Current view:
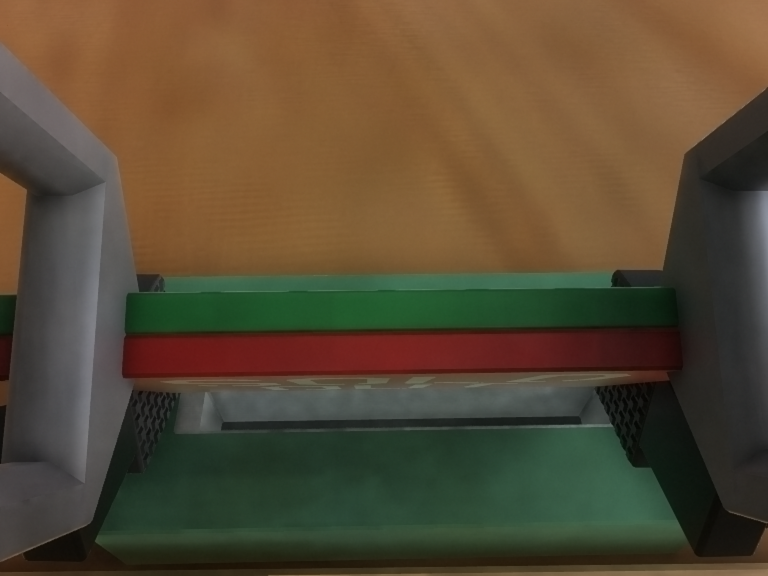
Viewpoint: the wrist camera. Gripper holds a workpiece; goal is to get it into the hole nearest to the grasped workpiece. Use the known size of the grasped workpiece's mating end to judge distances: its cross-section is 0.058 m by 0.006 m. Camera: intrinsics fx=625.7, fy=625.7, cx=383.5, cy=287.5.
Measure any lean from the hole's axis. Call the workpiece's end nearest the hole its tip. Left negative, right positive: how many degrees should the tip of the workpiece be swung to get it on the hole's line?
2°
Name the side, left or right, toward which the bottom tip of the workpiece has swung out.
left
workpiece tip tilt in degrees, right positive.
-2
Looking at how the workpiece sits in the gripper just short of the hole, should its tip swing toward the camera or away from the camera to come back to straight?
Its tip should swing 25° toward the camera.
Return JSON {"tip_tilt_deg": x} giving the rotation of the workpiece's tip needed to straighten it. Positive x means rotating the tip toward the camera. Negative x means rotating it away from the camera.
{"tip_tilt_deg": 25}
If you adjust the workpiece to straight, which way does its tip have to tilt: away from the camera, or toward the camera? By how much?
Toward the camera, 25 degrees
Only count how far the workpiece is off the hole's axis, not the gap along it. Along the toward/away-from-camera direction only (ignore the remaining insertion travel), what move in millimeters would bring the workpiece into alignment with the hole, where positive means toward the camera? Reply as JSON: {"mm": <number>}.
{"mm": 1.5}
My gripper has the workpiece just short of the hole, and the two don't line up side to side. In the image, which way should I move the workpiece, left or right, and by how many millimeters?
Right, 3.0 mm
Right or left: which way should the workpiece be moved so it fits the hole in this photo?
right
